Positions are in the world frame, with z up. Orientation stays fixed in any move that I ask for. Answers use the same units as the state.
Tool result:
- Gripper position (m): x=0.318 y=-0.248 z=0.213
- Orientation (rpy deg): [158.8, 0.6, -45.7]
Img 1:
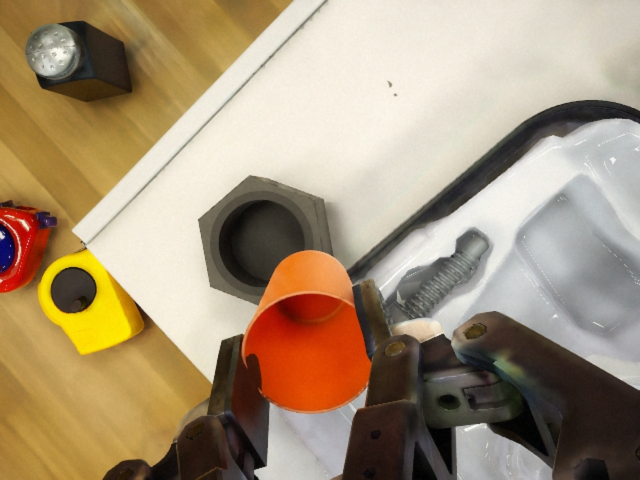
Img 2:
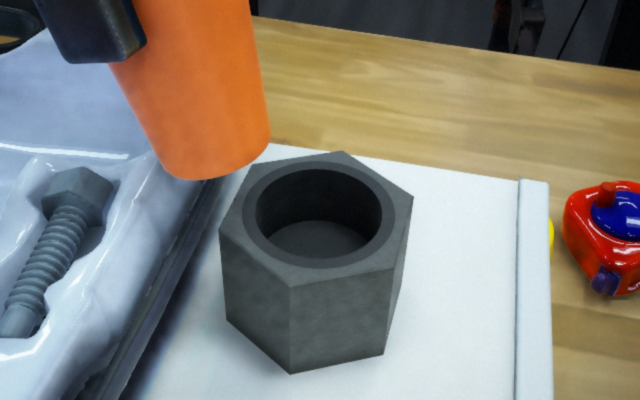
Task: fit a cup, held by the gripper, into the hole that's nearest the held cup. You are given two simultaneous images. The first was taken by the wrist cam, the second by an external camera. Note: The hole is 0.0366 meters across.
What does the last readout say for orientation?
[158.8, 0.6, -45.7]
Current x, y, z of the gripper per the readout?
x=0.318 y=-0.248 z=0.213
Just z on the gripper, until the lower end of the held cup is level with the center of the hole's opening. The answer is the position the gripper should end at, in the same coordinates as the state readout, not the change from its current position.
x=0.318 y=-0.248 z=0.189
